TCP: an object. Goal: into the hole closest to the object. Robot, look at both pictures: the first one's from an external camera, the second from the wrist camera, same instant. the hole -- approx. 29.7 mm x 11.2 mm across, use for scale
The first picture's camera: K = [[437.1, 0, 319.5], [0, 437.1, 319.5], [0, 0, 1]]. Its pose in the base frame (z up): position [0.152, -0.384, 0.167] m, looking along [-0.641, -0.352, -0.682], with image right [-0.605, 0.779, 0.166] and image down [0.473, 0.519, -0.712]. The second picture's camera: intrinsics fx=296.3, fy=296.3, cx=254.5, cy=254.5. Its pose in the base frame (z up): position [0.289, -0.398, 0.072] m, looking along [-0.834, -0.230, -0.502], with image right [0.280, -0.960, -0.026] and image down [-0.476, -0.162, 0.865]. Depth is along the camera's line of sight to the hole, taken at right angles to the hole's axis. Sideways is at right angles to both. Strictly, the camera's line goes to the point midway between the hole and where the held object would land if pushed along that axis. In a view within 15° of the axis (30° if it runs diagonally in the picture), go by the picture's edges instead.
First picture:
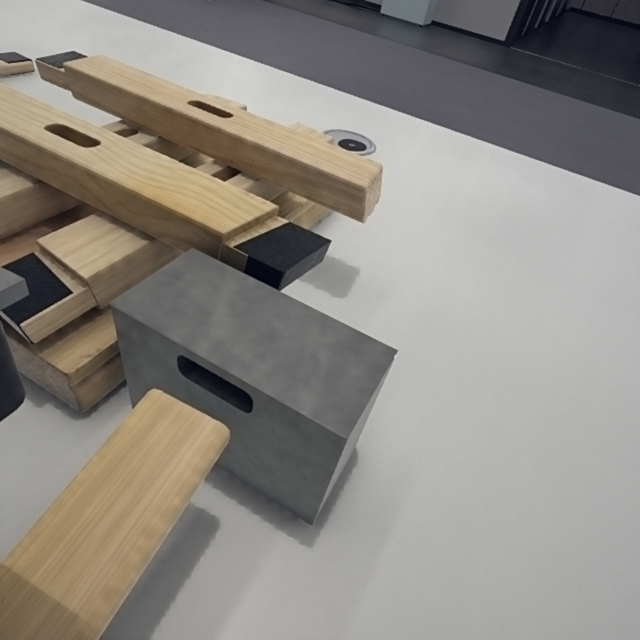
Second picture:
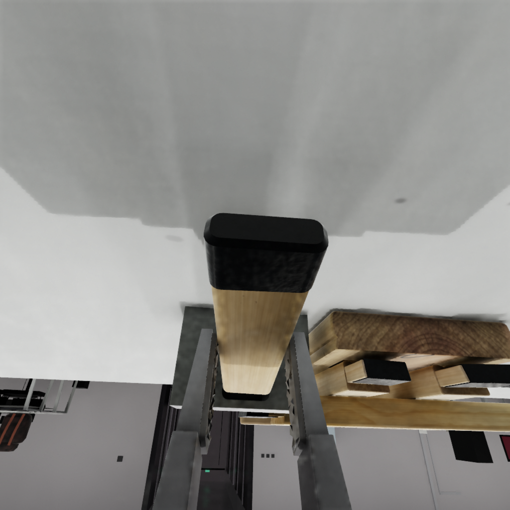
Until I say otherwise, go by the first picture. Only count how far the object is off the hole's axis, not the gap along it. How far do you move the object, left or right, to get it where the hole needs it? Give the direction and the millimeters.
1.0 mm left
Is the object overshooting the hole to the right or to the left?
right
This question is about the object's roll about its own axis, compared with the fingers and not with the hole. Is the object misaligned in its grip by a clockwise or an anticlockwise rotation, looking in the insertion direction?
Clockwise
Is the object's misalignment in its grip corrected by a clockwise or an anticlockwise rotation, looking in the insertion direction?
Anticlockwise
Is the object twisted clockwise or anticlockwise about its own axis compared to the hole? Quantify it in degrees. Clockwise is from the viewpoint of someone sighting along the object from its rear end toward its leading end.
clockwise, 1°
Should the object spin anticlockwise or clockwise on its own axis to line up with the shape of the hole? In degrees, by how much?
anticlockwise, 1°
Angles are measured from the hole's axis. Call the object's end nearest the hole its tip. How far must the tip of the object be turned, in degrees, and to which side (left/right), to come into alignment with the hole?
7 degrees, right
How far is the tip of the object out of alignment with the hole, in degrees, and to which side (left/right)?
7 degrees, left
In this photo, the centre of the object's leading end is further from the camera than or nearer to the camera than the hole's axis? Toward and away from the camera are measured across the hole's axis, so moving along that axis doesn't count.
further
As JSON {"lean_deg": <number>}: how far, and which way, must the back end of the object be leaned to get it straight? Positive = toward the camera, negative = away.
{"lean_deg": 6}
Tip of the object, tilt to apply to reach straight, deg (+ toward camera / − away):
-6°
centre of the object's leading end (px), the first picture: [191, 411]
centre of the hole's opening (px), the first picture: [214, 384]
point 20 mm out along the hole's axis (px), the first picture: [169, 430]
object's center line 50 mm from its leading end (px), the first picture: [62, 583]
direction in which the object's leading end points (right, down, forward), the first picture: [0.43, -0.67, 0.60]
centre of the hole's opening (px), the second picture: [245, 390]
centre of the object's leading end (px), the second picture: [247, 385]
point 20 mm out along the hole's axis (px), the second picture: [249, 386]
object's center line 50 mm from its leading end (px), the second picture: [250, 356]
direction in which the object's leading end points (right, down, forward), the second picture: [-0.05, 0.61, 0.79]
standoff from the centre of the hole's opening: 1.10 cm
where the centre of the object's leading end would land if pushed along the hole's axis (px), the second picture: [245, 387]
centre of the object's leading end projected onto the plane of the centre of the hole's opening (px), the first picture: [214, 387]
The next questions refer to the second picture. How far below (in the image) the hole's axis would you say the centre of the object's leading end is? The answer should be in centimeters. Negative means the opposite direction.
-0.17
